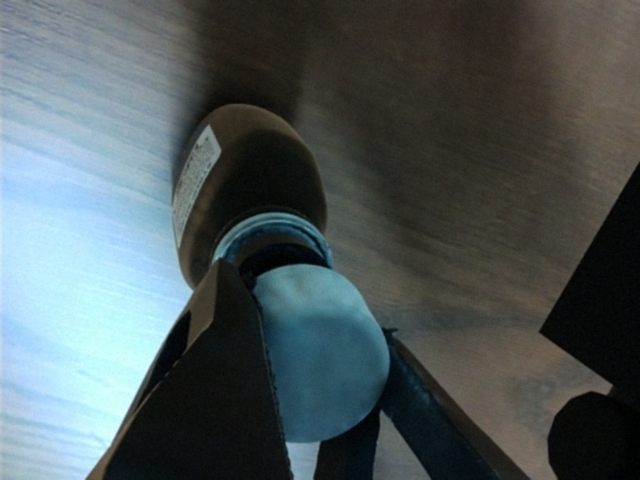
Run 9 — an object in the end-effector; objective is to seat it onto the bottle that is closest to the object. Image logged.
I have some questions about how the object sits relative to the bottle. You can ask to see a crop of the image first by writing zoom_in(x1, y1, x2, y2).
zoom_in(130, 180, 380, 430)
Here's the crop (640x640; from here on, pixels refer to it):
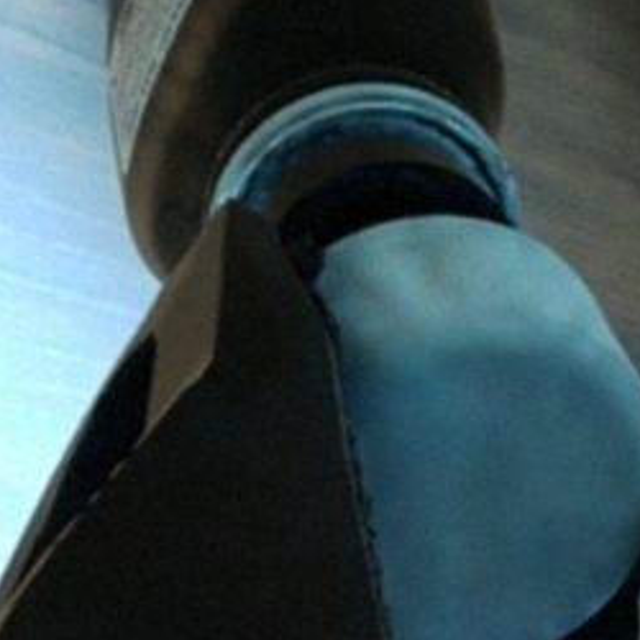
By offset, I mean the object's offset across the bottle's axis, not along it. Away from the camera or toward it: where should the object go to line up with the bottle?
Away from it
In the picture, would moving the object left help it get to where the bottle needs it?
No
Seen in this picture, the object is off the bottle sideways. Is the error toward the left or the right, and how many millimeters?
Toward the left, 0.9 mm
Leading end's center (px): (422, 395)
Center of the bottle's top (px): (390, 293)
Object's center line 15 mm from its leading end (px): (467, 498)
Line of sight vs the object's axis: 30.5 degrees
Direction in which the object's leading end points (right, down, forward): [-0.23, -0.35, 0.91]
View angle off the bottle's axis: 26.8 degrees
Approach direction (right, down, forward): [-0.22, -0.35, 0.91]
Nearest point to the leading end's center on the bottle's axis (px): (445, 420)
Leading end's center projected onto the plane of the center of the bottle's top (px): (370, 271)
